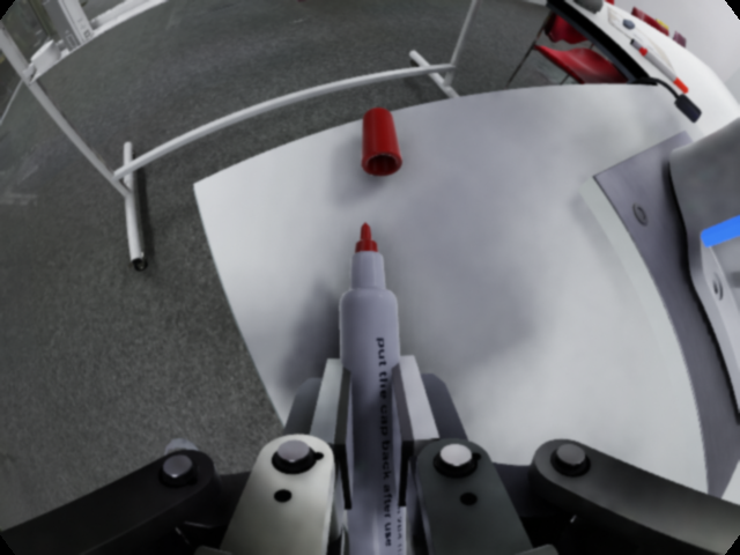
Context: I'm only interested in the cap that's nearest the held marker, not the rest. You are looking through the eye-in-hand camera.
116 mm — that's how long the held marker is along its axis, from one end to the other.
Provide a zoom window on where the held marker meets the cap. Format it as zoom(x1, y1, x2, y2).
zoom(230, 50, 490, 310)
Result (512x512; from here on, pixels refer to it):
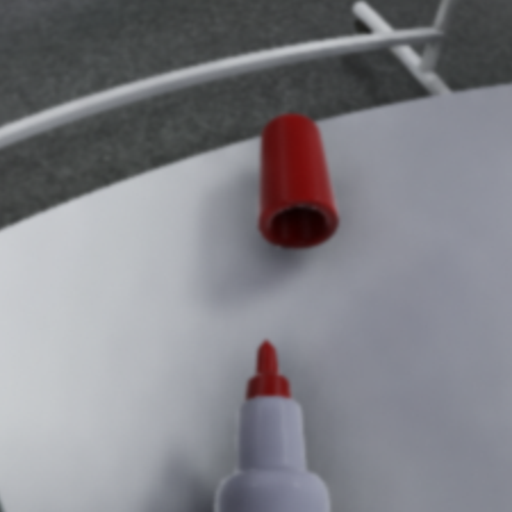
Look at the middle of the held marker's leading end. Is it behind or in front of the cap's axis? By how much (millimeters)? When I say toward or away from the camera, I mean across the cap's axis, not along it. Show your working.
Leading end at (266, 338), cap at (298, 227)
Gap along the axis ≈ 28.3 mm
Pushed straight in, it lands at (260, 207)
Its miss has a component of 21.6 px toward the viewer
Scale that way ≈ 3.21 px/mm
Offset = 21.6 / 3.21 = 6.7 mm
Answer: in front, 6.7 mm
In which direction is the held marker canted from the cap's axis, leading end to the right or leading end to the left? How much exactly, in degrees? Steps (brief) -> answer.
Leading end at (266, 338)
20 mm back along its center line: (270, 454)
If it were straight, that would be at (271, 454)
The difference has a component of 1.0 px to the left
At about 6.5 px/mm, that's 1.0 / 6.5 = 0.2 mm
Its back end leans asin(0.2 / 20) = 1° that way, so its leading end points to the right
Answer: right, 1°
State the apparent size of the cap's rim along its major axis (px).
59 px
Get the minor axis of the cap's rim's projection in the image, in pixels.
36 px
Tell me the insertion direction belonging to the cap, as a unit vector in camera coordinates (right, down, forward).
[-0.04, -0.95, 0.30]
